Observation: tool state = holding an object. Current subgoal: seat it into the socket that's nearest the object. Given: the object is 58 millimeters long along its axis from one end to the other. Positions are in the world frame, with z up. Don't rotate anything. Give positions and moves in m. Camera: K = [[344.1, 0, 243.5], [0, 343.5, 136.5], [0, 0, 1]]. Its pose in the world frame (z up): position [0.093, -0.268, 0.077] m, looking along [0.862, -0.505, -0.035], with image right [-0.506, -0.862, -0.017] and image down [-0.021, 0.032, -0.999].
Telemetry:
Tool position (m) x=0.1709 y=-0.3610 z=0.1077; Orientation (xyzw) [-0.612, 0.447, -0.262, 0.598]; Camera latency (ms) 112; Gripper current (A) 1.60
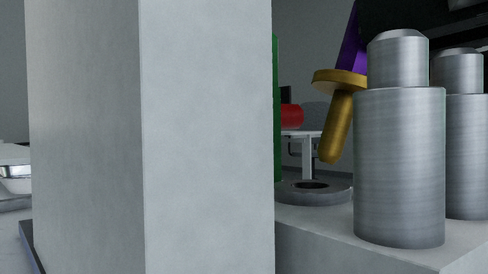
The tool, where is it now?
x=0.1709 y=-0.3610 z=0.1077
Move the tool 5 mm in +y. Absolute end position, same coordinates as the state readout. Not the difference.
x=0.1709 y=-0.3560 z=0.1077
